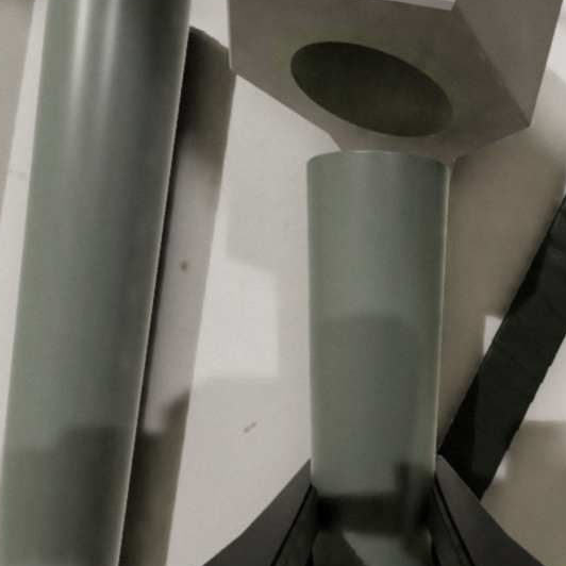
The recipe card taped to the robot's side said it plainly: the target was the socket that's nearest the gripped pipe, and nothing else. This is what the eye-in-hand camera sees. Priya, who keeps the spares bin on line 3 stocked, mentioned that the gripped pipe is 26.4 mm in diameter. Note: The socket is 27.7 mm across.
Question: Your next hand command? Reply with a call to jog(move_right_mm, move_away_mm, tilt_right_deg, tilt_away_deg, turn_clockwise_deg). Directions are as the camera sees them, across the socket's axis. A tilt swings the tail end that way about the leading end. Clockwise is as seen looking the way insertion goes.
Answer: jog(-3.6, -5.2, -13, -4, 0)
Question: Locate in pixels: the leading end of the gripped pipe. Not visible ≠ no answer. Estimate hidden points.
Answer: (378,168)
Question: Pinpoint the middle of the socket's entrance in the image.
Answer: (373,98)
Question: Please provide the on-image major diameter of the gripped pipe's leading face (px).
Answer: 143 px
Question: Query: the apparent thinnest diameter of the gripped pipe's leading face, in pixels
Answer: 32 px
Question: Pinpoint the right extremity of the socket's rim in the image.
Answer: (449,123)
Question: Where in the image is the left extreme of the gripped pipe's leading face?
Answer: (306,164)
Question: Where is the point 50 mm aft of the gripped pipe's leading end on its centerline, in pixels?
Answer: (374,419)
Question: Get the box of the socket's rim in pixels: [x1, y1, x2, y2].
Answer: [290, 41, 452, 136]
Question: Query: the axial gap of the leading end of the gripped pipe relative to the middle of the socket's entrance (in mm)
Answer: 9.4 mm
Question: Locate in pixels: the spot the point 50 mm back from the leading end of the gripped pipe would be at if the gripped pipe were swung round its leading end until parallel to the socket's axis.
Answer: (320,421)
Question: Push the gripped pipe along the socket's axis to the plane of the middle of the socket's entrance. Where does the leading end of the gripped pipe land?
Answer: (390,117)
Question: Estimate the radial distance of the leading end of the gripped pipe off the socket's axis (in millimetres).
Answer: 6.3 mm
